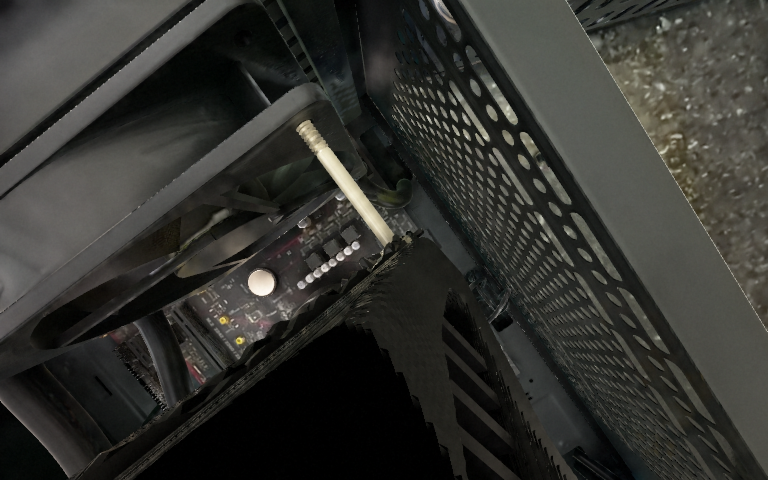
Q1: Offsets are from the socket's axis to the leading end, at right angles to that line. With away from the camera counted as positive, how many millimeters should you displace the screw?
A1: 2.9 mm
